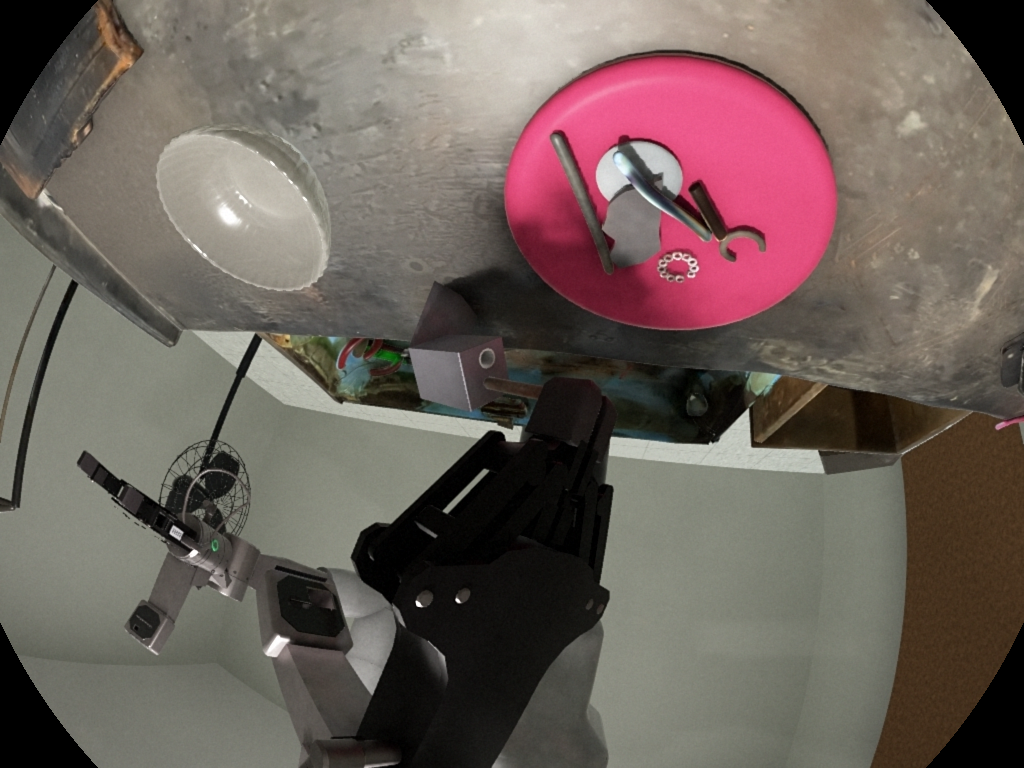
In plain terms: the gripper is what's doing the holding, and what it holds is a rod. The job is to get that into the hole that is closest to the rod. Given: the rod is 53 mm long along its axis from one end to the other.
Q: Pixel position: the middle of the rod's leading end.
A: [485, 382]

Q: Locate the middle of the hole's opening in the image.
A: [487, 358]

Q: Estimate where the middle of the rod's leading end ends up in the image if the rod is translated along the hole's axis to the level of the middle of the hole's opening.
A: [482, 381]

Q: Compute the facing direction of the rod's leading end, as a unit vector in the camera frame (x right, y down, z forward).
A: [-0.70, -0.12, 0.70]

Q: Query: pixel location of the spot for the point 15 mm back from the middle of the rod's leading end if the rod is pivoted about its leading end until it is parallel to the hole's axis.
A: [512, 386]

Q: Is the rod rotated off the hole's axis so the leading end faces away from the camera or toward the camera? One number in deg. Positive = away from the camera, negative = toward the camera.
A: 0

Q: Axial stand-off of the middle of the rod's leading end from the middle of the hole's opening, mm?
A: 2 mm

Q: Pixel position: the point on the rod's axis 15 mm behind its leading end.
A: [512, 386]
